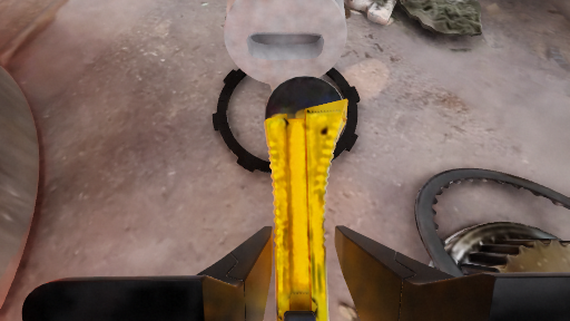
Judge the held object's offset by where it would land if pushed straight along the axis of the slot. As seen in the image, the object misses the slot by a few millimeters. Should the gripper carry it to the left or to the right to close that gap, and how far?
To the left, 10.0 mm

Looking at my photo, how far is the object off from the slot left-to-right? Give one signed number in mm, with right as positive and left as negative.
+10.0 mm

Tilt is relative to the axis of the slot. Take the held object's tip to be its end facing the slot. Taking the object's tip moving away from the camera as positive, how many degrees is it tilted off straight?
-10°

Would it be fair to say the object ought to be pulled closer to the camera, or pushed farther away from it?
pulled

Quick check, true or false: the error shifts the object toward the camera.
False
